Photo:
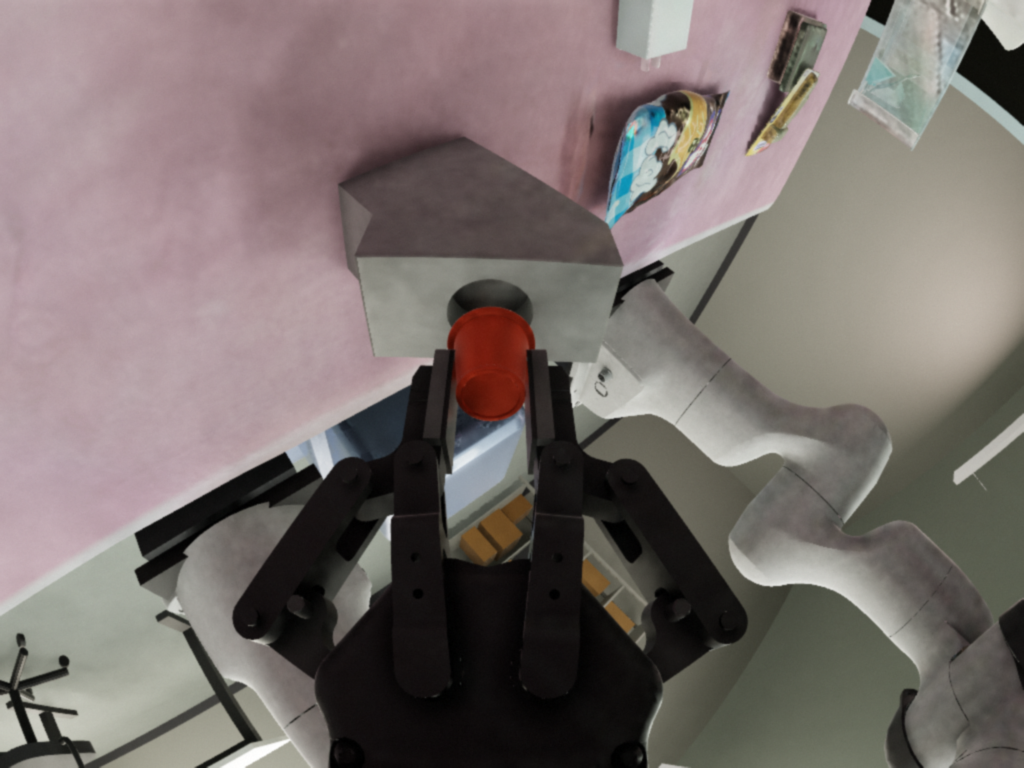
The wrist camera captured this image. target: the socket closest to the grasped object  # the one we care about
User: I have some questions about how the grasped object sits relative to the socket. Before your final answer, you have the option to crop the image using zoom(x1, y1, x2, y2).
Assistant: zoom(360, 240, 600, 480)
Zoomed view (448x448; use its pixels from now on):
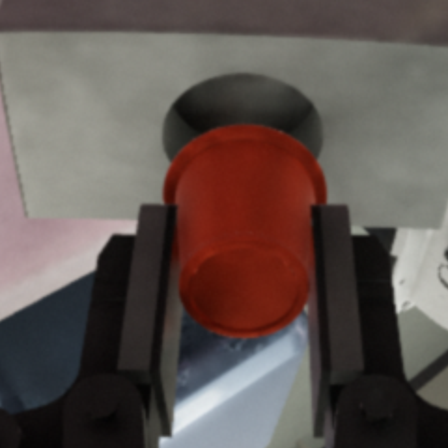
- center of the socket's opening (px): (242, 138)
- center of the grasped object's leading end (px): (244, 193)
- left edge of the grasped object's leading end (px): (163, 193)
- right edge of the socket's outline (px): (323, 140)
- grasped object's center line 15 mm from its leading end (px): (244, 241)
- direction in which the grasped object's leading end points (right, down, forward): [-0.03, -0.63, 0.78]
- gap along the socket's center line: 15.9 mm
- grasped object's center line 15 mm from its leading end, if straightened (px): (244, 252)
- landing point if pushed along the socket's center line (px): (245, 139)
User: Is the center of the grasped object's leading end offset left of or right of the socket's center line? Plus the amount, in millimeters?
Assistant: 0.6 mm right
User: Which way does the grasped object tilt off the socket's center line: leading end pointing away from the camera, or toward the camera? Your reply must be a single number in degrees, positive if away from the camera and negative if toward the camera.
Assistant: +10.0
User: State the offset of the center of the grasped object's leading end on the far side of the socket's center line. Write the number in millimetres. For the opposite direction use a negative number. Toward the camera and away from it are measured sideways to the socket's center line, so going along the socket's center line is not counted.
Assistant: +0.3
